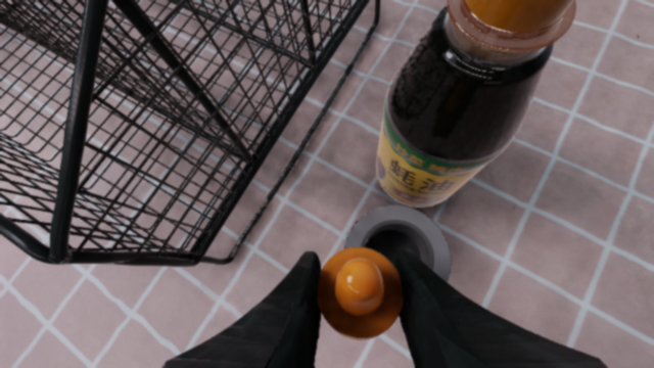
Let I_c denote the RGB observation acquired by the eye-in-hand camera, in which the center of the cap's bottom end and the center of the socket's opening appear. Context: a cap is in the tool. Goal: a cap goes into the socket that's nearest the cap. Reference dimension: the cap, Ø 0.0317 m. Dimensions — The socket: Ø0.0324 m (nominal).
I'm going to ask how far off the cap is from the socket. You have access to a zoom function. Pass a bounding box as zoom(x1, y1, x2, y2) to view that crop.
zoom(270, 148, 490, 368)
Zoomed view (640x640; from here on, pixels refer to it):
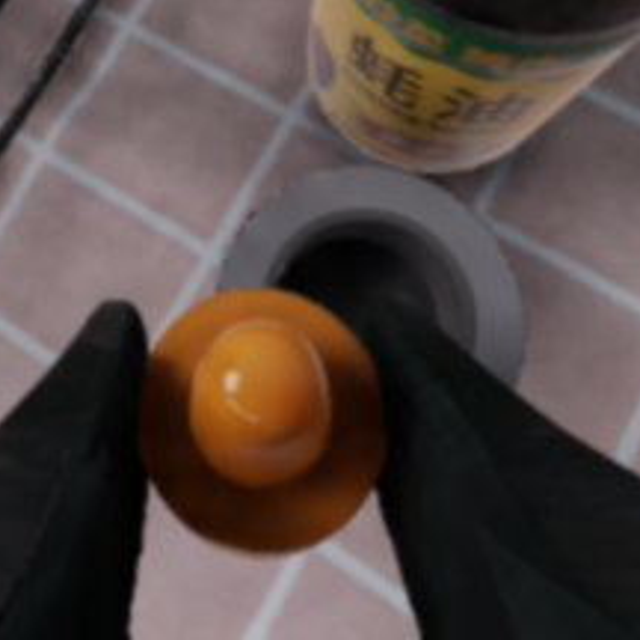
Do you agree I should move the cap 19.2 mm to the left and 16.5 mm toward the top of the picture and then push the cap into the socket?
No. That move goes the wrong way. Swing the cap's rear end 9° toward the bottom of the picture, pivoting on its leading end. Shift the cap 19.2 mm to the right and 16.5 mm toward the top of the picture. Then push it straight in.
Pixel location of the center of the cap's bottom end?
[258, 428]
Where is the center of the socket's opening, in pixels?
[367, 314]
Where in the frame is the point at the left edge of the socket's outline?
[272, 314]
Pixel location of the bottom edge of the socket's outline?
[374, 415]
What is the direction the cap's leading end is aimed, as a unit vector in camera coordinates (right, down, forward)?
[0.09, 0.44, 0.89]
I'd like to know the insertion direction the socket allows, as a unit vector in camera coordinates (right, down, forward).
[0.10, 0.29, 0.95]
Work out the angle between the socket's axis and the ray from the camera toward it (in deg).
8
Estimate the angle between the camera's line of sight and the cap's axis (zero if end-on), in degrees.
5
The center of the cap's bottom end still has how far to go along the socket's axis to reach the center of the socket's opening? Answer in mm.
Can't tell exactly when looking along the axis: about 13 to 29 mm. A look from the side would help.
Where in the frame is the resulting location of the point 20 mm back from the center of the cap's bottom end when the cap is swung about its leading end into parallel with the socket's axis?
[258, 441]
